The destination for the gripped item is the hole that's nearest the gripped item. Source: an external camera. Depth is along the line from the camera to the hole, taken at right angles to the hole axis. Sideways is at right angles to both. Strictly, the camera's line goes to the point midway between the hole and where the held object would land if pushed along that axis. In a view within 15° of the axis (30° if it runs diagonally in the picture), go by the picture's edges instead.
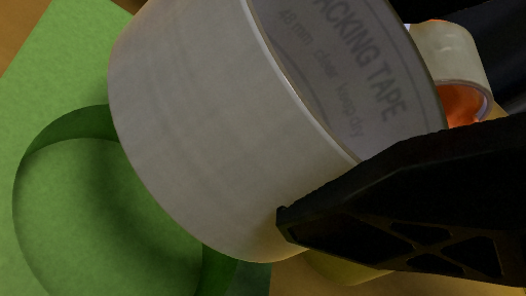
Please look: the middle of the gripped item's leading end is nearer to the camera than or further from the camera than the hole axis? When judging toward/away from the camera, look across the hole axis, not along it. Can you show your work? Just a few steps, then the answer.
Leading end at x=233, y=126, hole at x=143, y=209
Gap along the axis ≈ 47.6 mm
Pushed straight in, it lands at x=154, y=190
Its miss has a component of 20.6 px further from the camera
Scale that way ≈ 2.43 px/mm
Offset = 20.6 / 2.43 = 8.5 mm
So: Further
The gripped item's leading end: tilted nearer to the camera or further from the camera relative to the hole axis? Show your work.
If it were straight, the gripped item would be seen about 48° from end-on
It's seen about 53° from end-on
Its back end leans 53 - 48 = 5° further from the camera, so its leading end points nearer to the camera
So: Nearer
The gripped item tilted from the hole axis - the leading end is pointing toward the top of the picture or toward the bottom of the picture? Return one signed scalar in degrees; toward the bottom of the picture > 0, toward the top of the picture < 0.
-3
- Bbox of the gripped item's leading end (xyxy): [106, 8, 324, 262]
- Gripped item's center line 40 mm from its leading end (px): x=342, y=51
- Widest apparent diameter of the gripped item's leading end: 286 px
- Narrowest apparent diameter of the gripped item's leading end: 176 px
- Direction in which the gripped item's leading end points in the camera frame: [-0.69, 0.43, 0.58]
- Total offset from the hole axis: 8.9 mm
